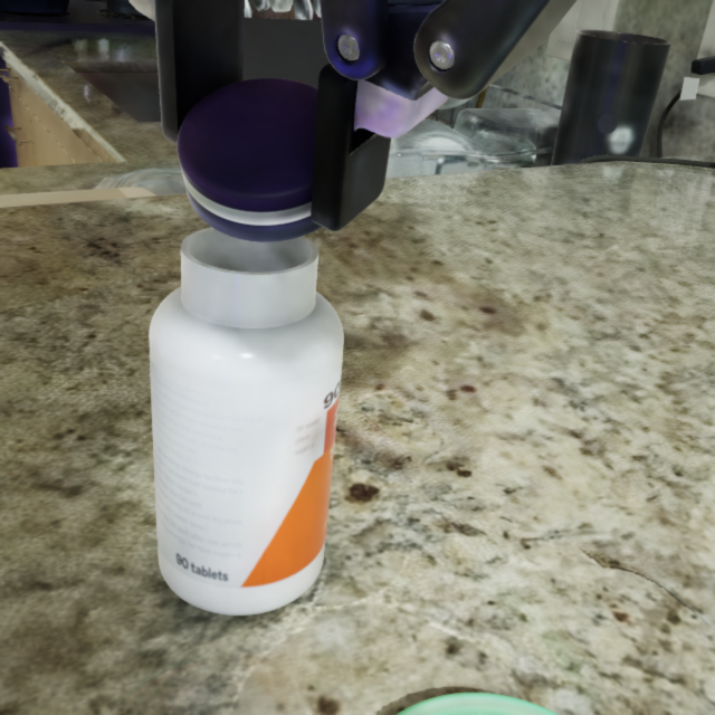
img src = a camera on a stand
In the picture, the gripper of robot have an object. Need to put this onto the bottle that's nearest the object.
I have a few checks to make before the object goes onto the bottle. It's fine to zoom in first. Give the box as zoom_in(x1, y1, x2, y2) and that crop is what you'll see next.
zoom_in(120, 60, 440, 380)
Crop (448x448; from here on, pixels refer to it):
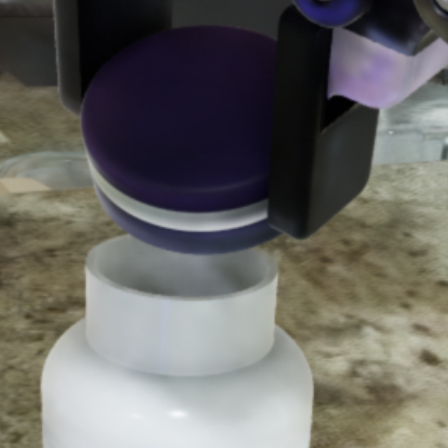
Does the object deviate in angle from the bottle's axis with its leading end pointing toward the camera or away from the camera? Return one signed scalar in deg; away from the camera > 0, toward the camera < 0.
29
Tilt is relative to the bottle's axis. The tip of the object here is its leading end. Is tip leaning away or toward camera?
away
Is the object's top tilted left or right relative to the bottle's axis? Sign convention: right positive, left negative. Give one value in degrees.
-7
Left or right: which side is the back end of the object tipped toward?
Left
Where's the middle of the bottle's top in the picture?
x=183, y=262
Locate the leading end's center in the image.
x=211, y=166
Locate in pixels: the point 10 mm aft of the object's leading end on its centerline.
x=205, y=122
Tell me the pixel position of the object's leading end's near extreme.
x=217, y=256
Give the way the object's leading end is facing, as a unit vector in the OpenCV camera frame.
[-0.01, 0.53, 0.85]
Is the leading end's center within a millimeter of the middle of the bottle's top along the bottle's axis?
No
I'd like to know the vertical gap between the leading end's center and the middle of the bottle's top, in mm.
18 mm
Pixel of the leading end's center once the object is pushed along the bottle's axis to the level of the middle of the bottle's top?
x=207, y=263
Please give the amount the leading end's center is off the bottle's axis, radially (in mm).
4 mm
